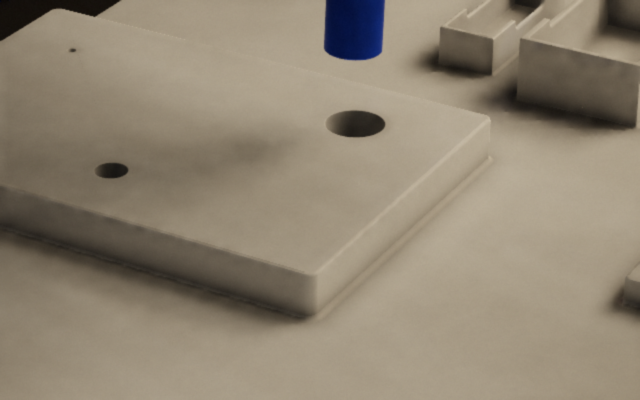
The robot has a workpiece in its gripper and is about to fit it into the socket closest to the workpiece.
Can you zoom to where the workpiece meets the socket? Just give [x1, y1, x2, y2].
[260, 0, 500, 240]
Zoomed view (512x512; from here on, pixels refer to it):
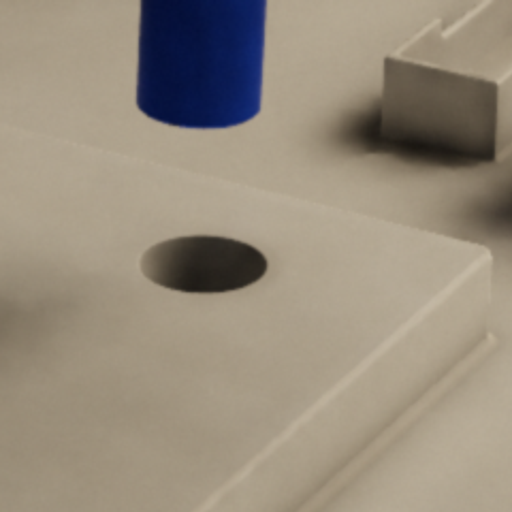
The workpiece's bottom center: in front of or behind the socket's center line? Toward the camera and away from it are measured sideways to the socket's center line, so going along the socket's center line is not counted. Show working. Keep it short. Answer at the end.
Bottom at x=198, y=107, socket at x=202, y=263
Gap along the axis ≈ 23.8 mm
Pushed straight in, it lands at x=195, y=271
Its miss has a component of 8.3 px toward the viewer
Scale that way ≈ 3.39 px/mm
Offset = 8.3 / 3.39 = 2.4 mm
So: In front
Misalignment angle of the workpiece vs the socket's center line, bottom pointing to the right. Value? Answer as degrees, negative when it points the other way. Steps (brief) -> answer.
Bottom at x=198, y=107
10 mm back along its center line: x=201, y=35
If it were straight, that would be at x=199, y=37
The difference has a component of 2.1 px to the right
At about 7.77 px/mm, that's 2.1 / 7.77 = 0.3 mm
Its tail end leans asin(0.3 / 10) = 2° that way, so its bottom points to the left
So: -2
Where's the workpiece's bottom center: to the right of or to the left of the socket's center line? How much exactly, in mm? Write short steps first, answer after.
Bottom at x=198, y=107, socket at x=202, y=263
Gap along the axis ≈ 23.8 mm
Pushed straight in, it lands at x=195, y=271
Its miss has a component of 7.5 px to the left
Scale that way ≈ 7.58 px/mm
Offset = 7.5 / 7.58 = 1.0 mm
So: Left, 1.0 mm
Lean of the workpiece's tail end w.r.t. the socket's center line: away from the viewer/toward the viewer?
Away
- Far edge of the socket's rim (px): x=203, y=235
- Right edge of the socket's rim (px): x=266, y=264
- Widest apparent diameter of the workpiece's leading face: 125 px
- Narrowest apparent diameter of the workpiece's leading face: 45 px
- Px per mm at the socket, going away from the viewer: 3.4
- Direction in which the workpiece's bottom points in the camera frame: [-0.04, 0.91, 0.42]
